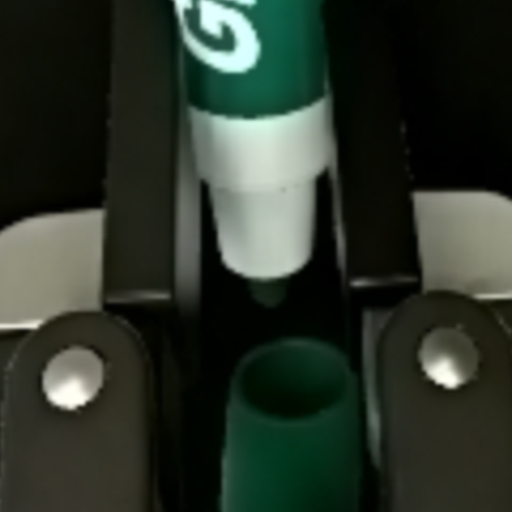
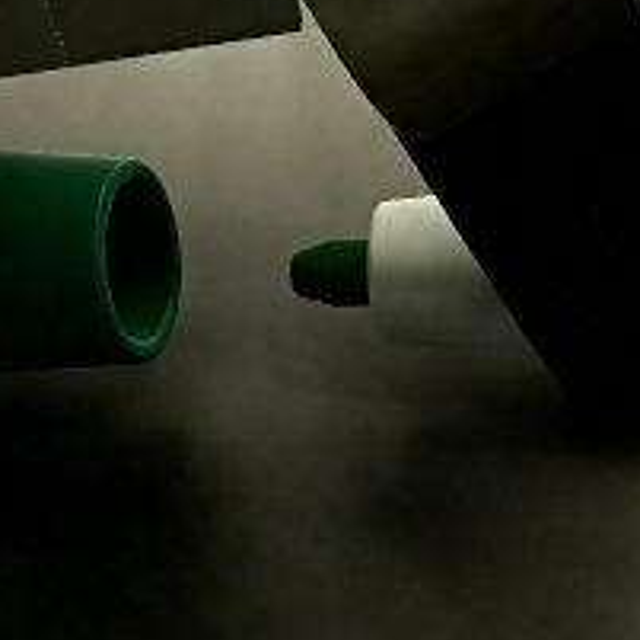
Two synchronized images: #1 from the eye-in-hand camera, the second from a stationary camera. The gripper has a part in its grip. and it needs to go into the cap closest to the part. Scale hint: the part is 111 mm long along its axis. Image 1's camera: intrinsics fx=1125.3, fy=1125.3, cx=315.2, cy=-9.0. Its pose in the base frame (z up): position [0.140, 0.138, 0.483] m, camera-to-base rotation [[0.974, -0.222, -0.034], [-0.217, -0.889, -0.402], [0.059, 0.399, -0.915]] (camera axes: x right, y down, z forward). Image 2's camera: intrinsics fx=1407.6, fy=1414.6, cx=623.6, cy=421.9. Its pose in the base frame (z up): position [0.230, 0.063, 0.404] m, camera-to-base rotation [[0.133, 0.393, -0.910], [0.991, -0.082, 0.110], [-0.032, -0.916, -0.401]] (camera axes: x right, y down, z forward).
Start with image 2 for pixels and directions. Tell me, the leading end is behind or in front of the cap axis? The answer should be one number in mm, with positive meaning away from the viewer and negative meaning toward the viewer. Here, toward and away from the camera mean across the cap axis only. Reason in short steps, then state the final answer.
Image 2: leading end at (294, 274), cap at (142, 260)
Image 1: leading end at (270, 299), cap at (294, 378)
Let g be the gap along the axis, d the offset away from image 2's camera, and s the offset downward in image 2
s ≈ 1.1 mm
In image 2 it looks 11.3 mm out along the axis: 0.92 g + 0.39 d = 11.3
In image 1 it looks -2.7 mm across the axis (right is positive): -0.96 d + 0.28 s = -2.7
Solving: g = 11.0 mm, d = 3.1 mm
=> +3.1
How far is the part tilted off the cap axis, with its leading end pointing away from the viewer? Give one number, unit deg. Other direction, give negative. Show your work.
If it were straight, the part would be seen about 73° from end-on
It's seen about 74° from end-on
Its tail end leans 74 - 73 = 1° away from the viewer, so its leading end points toward the viewer
=> -1
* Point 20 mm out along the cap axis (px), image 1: (290, 246)
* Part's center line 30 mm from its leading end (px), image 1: (256, 84)
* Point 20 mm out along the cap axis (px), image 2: (398, 258)
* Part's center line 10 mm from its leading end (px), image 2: (419, 271)
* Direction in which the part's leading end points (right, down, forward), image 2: [-1.00, 0.01, 0.06]
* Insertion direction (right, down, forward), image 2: [-1.00, 0.00, 0.07]
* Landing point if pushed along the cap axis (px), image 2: (159, 275)
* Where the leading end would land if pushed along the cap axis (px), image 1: (273, 368)
